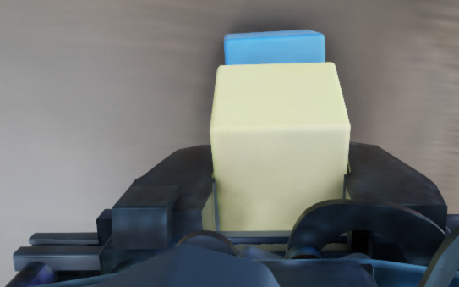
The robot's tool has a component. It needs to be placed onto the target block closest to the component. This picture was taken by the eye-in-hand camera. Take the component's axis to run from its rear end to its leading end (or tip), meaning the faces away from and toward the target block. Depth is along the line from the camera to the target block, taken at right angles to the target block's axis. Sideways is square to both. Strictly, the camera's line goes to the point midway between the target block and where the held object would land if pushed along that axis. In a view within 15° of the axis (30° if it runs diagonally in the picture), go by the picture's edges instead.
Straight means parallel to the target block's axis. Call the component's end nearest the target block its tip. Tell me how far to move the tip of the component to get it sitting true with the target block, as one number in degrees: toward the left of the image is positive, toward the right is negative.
10°
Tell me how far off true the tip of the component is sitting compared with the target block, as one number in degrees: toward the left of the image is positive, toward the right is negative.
-10°
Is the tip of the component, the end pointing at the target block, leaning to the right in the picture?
Yes
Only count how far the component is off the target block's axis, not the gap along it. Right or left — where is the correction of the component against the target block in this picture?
Right
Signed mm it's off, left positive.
3 mm
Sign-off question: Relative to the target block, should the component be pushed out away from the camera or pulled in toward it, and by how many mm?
In toward the camera, 2 mm
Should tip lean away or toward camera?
away
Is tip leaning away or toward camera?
toward
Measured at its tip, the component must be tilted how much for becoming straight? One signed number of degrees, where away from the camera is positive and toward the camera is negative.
+19°
